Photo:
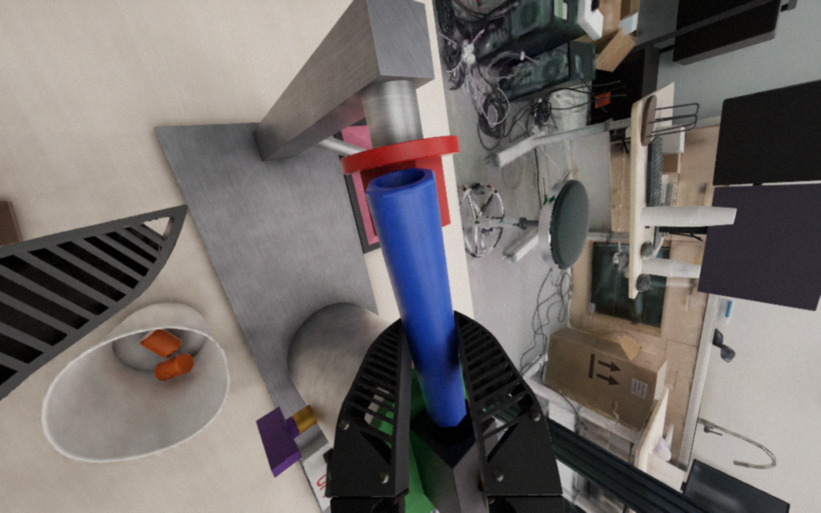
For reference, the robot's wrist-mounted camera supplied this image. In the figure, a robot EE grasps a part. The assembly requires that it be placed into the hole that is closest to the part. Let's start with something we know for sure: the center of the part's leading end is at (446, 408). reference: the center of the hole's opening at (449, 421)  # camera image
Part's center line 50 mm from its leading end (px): (436, 355)
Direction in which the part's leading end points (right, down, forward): [0.18, 0.82, 0.54]
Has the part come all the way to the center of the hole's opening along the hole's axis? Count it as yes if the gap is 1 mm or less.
No
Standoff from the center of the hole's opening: 8 mm
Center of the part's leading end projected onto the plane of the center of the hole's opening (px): (448, 417)
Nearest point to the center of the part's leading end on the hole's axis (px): (448, 411)
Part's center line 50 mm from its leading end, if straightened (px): (434, 337)
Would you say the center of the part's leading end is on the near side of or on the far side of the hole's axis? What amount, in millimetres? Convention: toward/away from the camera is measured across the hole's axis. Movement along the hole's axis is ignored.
Far side, 2 mm
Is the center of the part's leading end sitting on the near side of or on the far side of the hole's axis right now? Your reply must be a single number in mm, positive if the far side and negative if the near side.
2
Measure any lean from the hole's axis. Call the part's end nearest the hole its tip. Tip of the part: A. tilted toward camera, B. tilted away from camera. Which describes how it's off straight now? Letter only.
B
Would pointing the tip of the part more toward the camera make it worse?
No
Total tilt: 14.6°
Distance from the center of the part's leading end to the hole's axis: 2 mm
